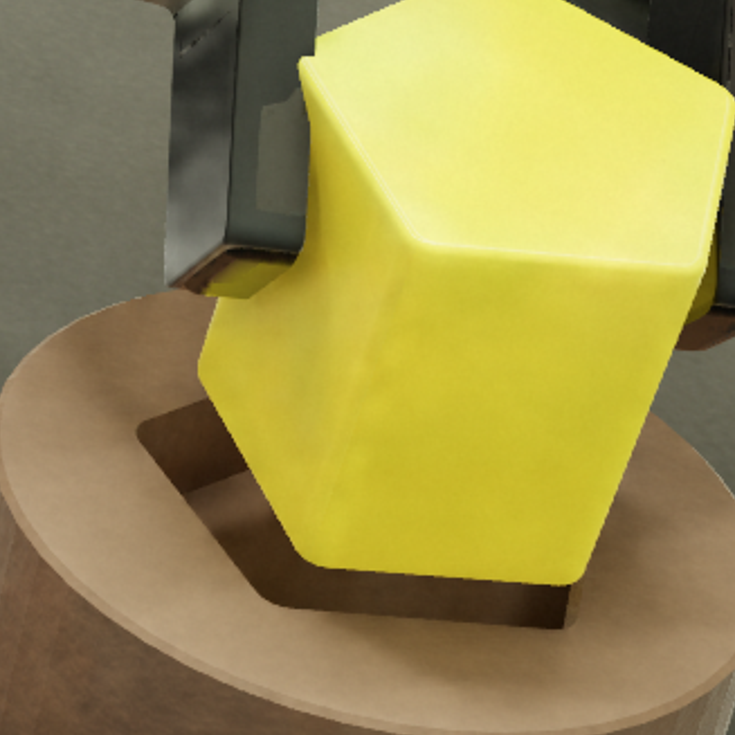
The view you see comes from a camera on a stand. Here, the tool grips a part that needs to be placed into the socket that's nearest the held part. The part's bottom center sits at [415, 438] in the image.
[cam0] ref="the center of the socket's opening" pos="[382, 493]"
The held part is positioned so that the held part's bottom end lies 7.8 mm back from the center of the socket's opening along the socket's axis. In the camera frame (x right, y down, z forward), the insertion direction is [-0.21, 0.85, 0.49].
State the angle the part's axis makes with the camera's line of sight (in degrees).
47 deg

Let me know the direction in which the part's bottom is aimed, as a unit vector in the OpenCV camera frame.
[-0.23, 0.72, 0.65]

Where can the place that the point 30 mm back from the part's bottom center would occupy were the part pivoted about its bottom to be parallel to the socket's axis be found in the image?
[492, 158]

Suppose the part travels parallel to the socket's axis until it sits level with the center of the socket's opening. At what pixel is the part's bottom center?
[396, 508]

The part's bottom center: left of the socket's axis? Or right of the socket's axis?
Right

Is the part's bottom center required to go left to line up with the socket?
Yes

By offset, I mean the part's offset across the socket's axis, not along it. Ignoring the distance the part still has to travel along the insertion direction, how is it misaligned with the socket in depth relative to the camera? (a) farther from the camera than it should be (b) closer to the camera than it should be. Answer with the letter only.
b

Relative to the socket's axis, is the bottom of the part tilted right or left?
Left

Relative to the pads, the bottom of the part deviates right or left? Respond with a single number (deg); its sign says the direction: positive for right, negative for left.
+2

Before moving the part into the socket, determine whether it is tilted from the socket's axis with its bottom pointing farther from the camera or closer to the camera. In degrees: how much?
Farther, 12 deg

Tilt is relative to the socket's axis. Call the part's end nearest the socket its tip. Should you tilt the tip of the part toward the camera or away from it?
toward
